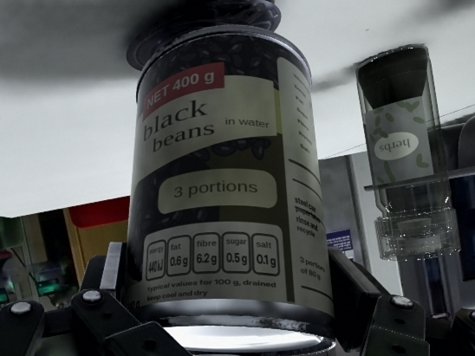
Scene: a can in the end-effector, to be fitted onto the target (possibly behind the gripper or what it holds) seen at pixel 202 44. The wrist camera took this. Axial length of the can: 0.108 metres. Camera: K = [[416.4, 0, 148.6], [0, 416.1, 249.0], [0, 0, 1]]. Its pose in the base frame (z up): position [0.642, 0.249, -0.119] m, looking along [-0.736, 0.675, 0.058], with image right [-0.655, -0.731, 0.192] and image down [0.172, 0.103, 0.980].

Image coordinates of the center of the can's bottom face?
(220, 96)
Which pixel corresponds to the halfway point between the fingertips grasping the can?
(216, 259)
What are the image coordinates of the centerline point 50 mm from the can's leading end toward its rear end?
(222, 197)
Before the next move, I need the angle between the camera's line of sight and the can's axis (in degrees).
49°
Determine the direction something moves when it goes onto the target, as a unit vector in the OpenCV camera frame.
[-0.19, -0.98, -0.06]
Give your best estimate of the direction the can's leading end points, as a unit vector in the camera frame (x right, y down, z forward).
[0.05, -0.93, 0.35]
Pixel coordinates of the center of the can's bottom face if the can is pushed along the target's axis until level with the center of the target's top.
(211, 42)
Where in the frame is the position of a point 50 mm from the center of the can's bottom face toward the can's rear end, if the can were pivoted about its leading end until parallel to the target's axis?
(241, 208)
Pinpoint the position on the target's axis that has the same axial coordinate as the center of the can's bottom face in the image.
(211, 98)
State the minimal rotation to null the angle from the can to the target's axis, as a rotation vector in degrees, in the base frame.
[-6, -27, 0]
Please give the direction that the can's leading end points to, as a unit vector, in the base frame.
[-0.45, 0.11, -0.88]
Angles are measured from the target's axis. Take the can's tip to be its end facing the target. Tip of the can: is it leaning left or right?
Right.
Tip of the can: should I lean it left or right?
Left.
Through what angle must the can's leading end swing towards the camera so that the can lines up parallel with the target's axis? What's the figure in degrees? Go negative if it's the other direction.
27
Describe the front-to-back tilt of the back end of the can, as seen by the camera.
Leaning toward the camera
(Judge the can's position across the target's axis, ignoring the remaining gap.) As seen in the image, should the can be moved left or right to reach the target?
Left
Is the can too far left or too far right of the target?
right
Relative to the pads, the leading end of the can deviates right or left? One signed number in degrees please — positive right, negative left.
2
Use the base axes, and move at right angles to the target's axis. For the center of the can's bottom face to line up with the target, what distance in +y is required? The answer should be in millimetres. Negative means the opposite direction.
3.1
